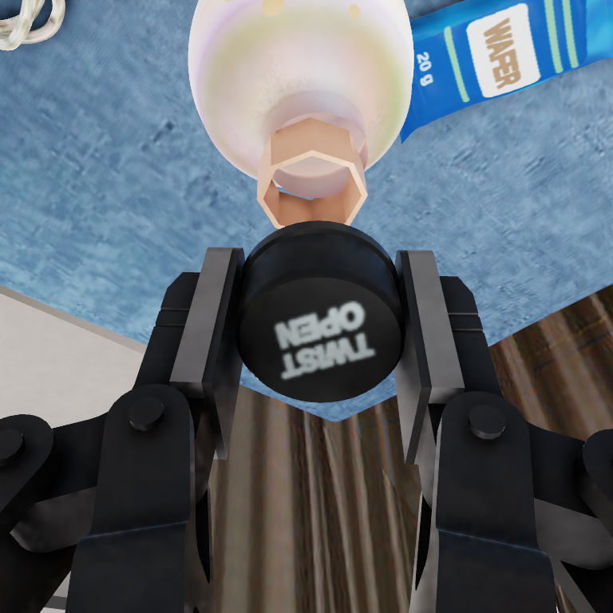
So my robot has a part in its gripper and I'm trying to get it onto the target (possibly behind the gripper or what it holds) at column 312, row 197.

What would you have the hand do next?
Tilt the part's rear end 3° right and 16° away from the camera, pivoting on its leading end. Move the part 0.29 cm away from the camera. Then push it straight on.
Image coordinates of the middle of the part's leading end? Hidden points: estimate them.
(318, 292)
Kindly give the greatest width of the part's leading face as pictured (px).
160 px
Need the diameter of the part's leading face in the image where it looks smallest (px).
133 px
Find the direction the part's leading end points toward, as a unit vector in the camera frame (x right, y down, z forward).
[0.03, -0.57, 0.82]
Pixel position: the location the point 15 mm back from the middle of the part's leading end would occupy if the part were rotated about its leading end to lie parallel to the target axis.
(322, 352)
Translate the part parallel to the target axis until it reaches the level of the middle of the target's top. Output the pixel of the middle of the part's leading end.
(311, 188)
